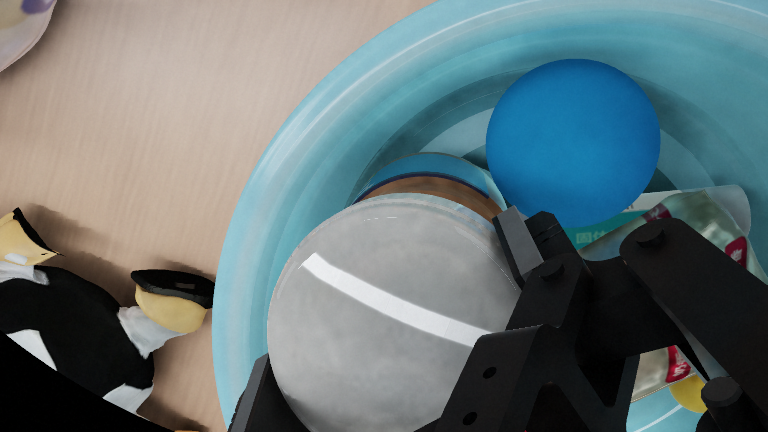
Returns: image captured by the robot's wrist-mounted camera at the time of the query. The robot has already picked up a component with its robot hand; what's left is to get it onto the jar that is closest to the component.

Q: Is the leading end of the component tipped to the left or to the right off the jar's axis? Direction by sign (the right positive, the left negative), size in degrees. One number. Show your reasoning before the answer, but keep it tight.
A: Leading end at [408, 317]
20 mm back along its center line: [398, 340]
If it were straight, that would be at [403, 349]
The difference has a component of 6.3 px to the left
At about 4.03 px/mm, that's 6.3 / 4.03 = 1.6 mm
Its rear end leans asin(1.6 / 20) = 5° that way, so its leading end points to the right
Final answer: 5
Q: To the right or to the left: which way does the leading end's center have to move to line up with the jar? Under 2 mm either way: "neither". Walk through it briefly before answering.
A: Leading end at [408, 317], jar at [422, 281]
Gap along the axis ≈ 37.1 mm
Pushed straight on, it lands at [415, 273]
Its miss has a component of 8.1 px to the left
Scale that way ≈ 3.0 px/mm
Offset = 8.1 / 3.0 = 2.7 mm
Final answer: right
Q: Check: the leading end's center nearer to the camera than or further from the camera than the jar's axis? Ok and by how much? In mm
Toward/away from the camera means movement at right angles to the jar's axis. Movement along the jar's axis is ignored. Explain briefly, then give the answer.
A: Leading end at [408, 317], jar at [422, 281]
Gap along the axis ≈ 37.1 mm
Pushed straight on, it lands at [415, 273]
Its miss has a component of 6.6 px nearer to the camera
Scale that way ≈ 2.83 px/mm
Offset = 6.6 / 2.83 = 2.3 mm
Final answer: nearer, 2.3 mm
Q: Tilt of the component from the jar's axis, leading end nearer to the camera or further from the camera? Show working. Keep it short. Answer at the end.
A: Leading end at [408, 317]
20 mm back along its center line: [398, 340]
If it were straight, that would be at [403, 349]
The difference has a component of 7.3 px nearer to the camera
At about 3.69 px/mm, that's 7.3 / 3.69 = 2.0 mm
Its rear end leans asin(2.0 / 20) = 6° that way, so its leading end points further from the camera
Final answer: further
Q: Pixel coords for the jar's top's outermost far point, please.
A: [410, 365]
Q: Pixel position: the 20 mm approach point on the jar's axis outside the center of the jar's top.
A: [420, 303]
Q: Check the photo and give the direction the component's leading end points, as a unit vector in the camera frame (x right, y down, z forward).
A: [0.17, -0.14, 0.98]
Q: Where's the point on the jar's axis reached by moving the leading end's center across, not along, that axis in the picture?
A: [417, 326]
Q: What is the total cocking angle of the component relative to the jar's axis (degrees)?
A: 7 degrees
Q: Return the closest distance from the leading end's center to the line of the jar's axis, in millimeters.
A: 3.6 mm
